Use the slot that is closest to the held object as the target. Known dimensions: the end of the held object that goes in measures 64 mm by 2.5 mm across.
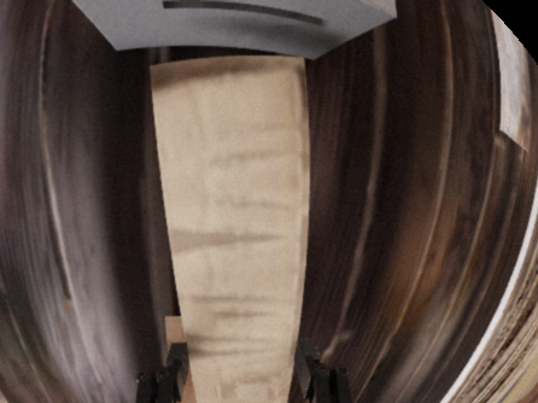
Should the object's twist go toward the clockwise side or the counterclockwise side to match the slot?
clockwise
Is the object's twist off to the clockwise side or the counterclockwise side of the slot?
counterclockwise
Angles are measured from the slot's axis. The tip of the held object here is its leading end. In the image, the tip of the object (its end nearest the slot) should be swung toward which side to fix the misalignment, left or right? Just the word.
right
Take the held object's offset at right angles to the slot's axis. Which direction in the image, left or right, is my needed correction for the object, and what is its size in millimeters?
Right, 9 mm
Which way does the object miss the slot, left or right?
left
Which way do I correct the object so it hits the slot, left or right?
right
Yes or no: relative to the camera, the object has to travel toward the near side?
Yes
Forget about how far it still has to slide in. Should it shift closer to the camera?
Yes
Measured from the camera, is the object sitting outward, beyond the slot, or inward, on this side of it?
Outward
